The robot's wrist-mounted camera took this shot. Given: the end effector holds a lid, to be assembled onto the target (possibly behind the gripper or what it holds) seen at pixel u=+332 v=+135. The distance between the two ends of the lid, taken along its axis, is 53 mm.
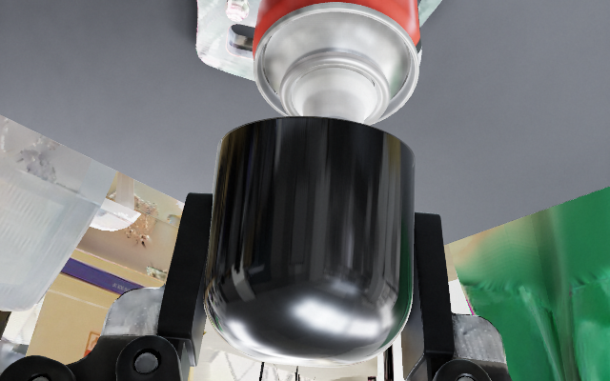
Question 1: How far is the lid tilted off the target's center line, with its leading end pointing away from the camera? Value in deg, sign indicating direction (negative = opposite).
-15
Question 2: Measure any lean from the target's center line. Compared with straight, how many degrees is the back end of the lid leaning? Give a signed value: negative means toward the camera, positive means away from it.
+15°
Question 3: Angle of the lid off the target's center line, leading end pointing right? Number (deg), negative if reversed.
+1
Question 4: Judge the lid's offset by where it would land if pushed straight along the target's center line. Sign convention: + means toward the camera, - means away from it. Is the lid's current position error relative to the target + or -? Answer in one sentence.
The error is +.
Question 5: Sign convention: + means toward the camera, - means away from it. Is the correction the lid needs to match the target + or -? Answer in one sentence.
The correction is -.
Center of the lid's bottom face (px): [315, 160]
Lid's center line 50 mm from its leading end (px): [301, 353]
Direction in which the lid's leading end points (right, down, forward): [0.07, -0.94, 0.32]
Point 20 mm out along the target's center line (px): [329, 194]
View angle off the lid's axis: 68°
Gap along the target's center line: 10 mm
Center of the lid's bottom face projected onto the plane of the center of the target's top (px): [317, 133]
